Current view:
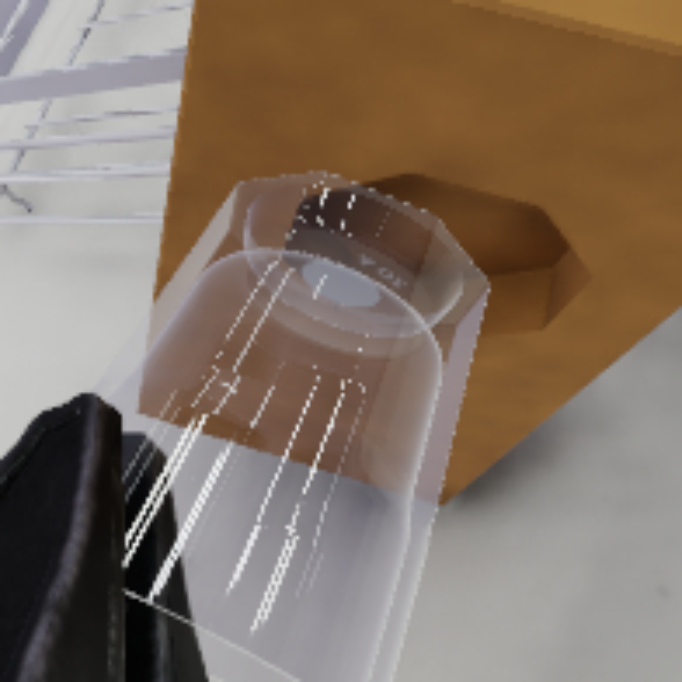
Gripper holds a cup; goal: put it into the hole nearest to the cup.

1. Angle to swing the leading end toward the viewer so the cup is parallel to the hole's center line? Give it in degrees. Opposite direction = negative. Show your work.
If it were straight, the cup would be seen about 58° from end-on
It's seen about 62° from end-on
Its rear end leans 62 - 58 = 4° away from the viewer, so its leading end points toward the viewer
Answer: -4

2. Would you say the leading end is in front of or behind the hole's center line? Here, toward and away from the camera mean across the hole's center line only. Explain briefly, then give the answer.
Leading end at [350, 254], hole at [426, 266]
Gap along the axis ≈ 5.5 mm
Pushed straight in, it lands at [357, 228]
Its miss has a component of 24.6 px toward the viewer
Scale that way ≈ 3.12 px/mm
Offset = 24.6 / 3.12 = 7.9 mm
Answer: In front

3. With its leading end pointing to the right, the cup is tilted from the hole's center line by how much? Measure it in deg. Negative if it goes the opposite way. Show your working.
Leading end at [350, 254]
50 mm back along its center line: [233, 511]
If it were straight, that would be at [282, 524]
The difference has a component of 51.8 px to the left
At about 6.5 px/mm, that's 51.8 / 6.5 = 8.0 mm
Its rear end leans asin(8.0 / 50) = 9° that way, so its leading end points to the right
Answer: +9

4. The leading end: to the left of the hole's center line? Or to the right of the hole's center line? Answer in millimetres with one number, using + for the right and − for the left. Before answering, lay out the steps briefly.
Leading end at [350, 254], hole at [426, 266]
Gap along the axis ≈ 5.5 mm
Pushed straight in, it lands at [357, 228]
Its miss has a component of 76.0 px to the left
Scale that way ≈ 5.87 px/mm
Offset = 76.0 / 5.87 = 12.9 mm
Answer: -12.9

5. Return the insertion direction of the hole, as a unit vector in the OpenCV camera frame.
[0.31, -0.87, 0.38]

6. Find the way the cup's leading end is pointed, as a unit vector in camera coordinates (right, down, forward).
[0.45, -0.85, 0.28]

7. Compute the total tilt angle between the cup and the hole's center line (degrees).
10
